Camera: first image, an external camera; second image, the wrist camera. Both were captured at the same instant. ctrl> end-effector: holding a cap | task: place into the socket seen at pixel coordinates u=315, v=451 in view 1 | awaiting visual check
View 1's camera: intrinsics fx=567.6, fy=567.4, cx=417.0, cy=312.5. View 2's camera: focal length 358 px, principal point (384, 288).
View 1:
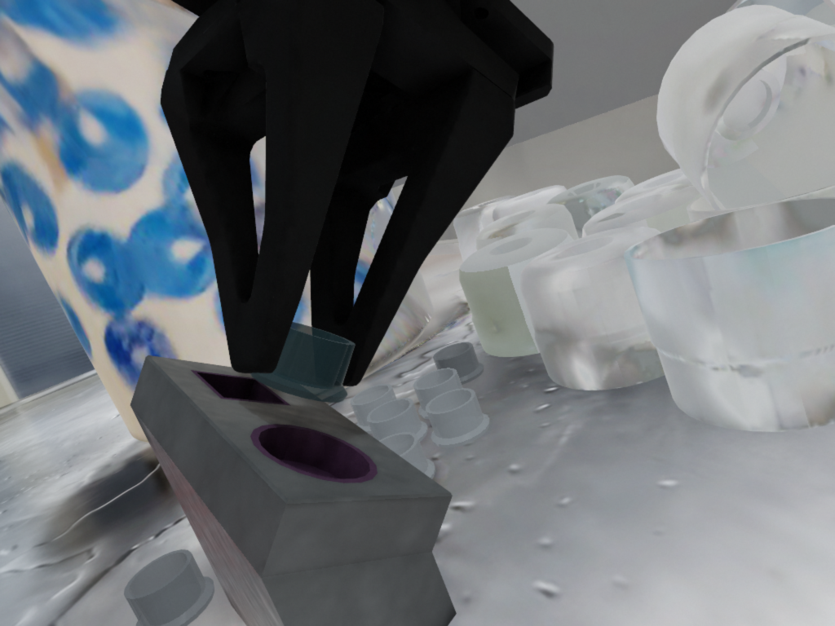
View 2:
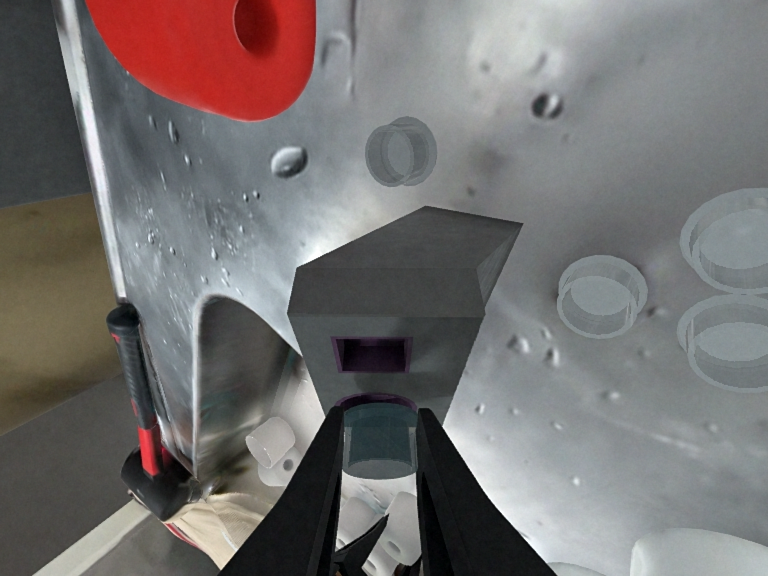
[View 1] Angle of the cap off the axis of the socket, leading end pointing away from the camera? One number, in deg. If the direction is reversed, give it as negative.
-2.7
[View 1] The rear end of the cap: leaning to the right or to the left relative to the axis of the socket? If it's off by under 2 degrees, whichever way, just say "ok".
ok
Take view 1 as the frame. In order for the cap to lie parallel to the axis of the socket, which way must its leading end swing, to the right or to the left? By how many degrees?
Left, 1.2 degrees
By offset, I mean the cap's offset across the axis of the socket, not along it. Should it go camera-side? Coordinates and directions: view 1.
Yes.
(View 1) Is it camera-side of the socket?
No.
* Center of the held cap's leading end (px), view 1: (297, 385)
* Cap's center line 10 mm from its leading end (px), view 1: (311, 344)
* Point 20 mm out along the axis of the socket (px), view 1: (346, 361)
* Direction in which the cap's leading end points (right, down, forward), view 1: [-0.31, 0.95, 0.01]
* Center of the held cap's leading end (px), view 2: (380, 419)
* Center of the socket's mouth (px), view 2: (375, 408)
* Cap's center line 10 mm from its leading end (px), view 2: (380, 457)
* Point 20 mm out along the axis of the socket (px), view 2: (374, 476)
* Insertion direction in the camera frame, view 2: [0.00, -0.78, 0.63]
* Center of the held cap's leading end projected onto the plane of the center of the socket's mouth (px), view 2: (380, 389)
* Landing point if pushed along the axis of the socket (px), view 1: (285, 421)
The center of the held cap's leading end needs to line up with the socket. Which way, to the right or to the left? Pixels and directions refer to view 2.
Left
